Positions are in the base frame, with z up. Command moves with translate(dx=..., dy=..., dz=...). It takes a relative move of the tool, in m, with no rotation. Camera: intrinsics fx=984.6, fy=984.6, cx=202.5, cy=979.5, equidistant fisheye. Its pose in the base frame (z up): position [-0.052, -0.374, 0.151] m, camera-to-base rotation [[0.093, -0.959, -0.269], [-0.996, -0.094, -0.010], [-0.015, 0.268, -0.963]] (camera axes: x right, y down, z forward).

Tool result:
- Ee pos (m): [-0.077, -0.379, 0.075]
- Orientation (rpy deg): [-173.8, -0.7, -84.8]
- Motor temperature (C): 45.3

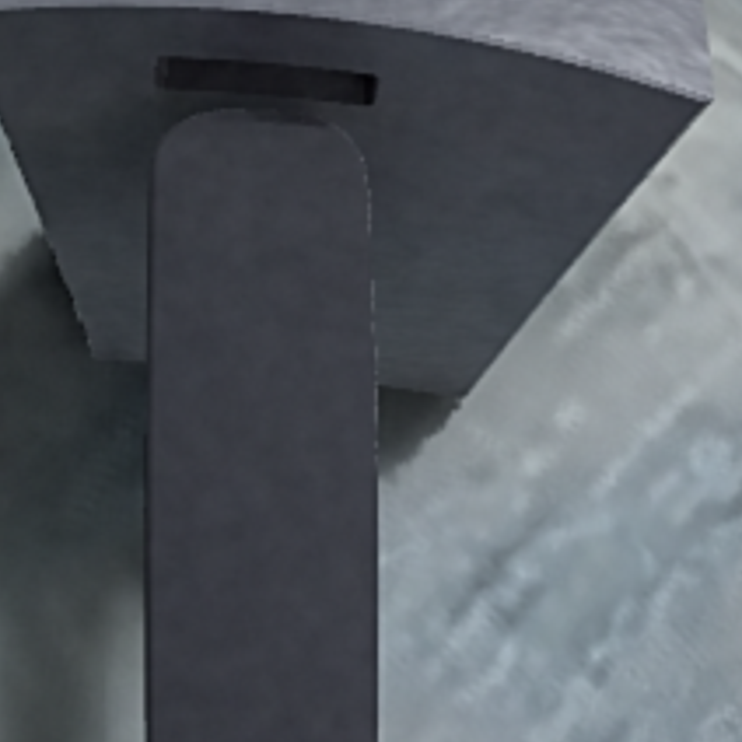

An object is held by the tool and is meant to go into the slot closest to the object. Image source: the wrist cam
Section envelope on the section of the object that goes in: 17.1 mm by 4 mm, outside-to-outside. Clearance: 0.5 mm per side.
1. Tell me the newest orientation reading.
[-173.8, -0.7, -84.8]
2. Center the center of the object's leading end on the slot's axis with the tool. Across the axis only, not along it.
translate(dx=0.000, dy=0.000, dz=0.002)
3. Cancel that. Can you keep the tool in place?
translate(dx=0.000, dy=0.000, dz=0.000)
